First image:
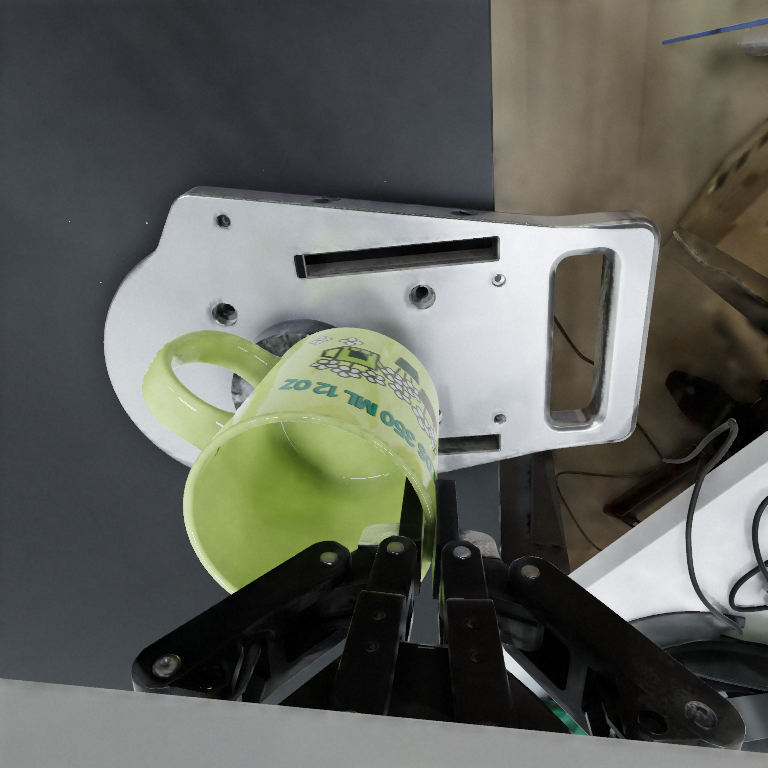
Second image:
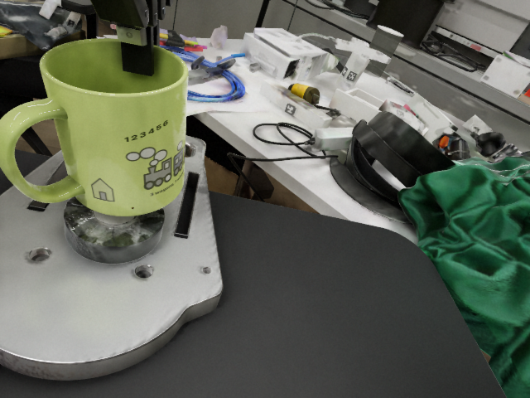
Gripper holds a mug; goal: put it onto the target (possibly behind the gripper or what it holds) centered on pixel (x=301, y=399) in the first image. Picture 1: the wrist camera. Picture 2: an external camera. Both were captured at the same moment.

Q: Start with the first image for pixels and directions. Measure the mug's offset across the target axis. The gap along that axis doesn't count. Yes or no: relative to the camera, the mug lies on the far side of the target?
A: No
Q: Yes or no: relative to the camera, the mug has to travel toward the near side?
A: No
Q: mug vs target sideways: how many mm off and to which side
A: 25.8 mm, right
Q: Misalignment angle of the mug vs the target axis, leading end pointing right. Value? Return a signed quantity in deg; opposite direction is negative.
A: 5.9
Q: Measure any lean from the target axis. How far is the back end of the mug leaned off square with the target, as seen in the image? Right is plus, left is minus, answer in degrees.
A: -5.9°
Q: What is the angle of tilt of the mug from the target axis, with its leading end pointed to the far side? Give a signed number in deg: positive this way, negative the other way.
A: 5.7
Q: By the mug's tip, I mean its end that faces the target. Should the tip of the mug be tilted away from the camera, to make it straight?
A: No
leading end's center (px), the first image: (352, 409)
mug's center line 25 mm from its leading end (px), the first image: (343, 432)
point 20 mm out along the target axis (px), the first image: (294, 420)
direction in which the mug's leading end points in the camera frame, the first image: [0.11, -0.38, 0.92]
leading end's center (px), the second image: (130, 180)
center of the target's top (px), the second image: (117, 211)
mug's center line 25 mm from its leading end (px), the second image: (127, 155)
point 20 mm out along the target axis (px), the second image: (119, 191)
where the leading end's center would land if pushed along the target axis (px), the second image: (129, 190)
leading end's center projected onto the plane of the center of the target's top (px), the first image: (354, 398)
